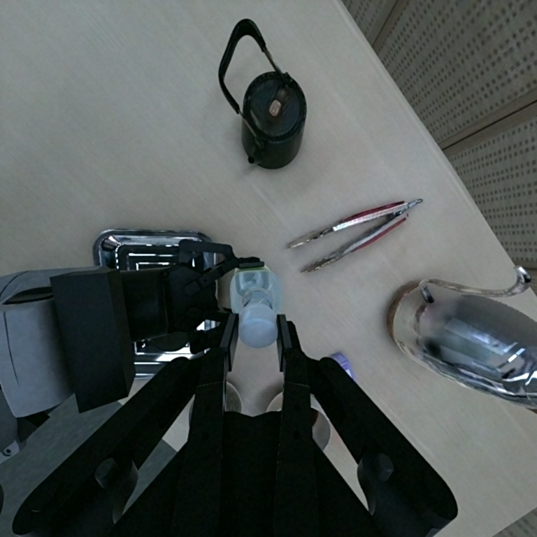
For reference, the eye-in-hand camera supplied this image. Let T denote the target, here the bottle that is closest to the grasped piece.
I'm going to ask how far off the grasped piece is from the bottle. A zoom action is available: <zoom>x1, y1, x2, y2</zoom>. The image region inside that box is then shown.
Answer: <zoom>200, 280, 300, 380</zoom>
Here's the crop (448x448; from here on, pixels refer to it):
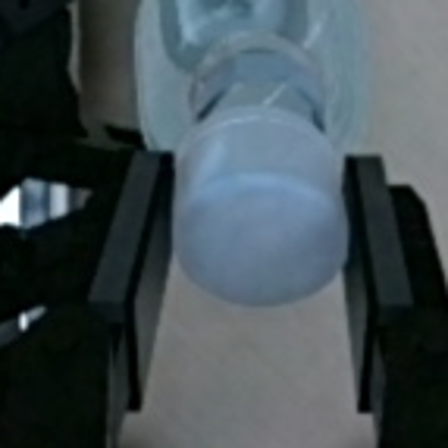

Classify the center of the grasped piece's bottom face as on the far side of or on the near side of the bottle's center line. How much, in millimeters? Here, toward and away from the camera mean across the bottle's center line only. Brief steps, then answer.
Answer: Leading end at (256, 170), bottle at (261, 136)
Gap along the axis ≈ 5.7 mm
Pushed straight on, it lands at (256, 158)
Its miss has a component of 21.9 px to the far side
Scale that way ≈ 4.64 px/mm
Offset = 21.9 / 4.64 = 4.7 mm
Final answer: Far side, 4.7 mm

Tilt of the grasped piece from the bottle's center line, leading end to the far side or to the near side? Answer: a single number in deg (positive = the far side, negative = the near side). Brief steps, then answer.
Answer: Leading end at (256, 170)
20 mm back along its center line: (251, 248)
If it were straight, that would be at (254, 219)
The difference has a component of 31.7 px to the far side
At about 5.4 px/mm, that's 31.7 / 5.4 = 5.9 mm
Its rear end leans asin(5.9 / 20) = 17° that way, so its leading end points to the near side
Final answer: -17

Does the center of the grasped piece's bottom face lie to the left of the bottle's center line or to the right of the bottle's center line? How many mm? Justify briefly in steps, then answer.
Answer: Leading end at (256, 170), bottle at (261, 136)
Gap along the axis ≈ 5.7 mm
Pushed straight on, it lands at (256, 158)
Its miss has a component of 4.1 px left
Scale that way ≈ 4.87 px/mm
Offset = 4.1 / 4.87 = 0.8 mm
Final answer: Left, 0.8 mm

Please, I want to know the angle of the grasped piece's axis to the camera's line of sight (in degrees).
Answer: 41 degrees

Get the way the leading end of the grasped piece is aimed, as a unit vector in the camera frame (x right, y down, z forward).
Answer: [-0.02, -0.43, 0.90]

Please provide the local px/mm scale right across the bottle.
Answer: 4.9

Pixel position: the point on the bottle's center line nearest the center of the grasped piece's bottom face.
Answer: (261, 147)

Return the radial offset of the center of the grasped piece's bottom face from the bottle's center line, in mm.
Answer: 4.8 mm
